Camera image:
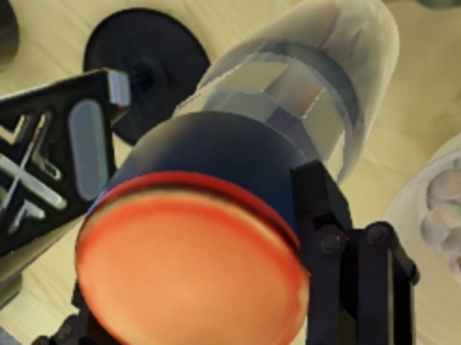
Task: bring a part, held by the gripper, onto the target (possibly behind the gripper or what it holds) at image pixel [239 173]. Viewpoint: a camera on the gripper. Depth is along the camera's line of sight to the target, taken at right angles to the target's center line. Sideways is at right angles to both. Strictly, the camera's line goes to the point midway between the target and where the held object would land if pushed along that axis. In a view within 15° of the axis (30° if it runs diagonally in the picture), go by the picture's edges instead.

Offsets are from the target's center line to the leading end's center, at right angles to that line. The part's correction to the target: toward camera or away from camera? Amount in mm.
Toward camera, 6.8 mm.

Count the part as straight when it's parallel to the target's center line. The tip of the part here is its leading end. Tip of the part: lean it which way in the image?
Right

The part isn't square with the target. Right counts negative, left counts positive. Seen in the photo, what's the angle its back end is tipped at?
-8°

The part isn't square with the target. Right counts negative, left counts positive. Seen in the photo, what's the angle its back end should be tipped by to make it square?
8°
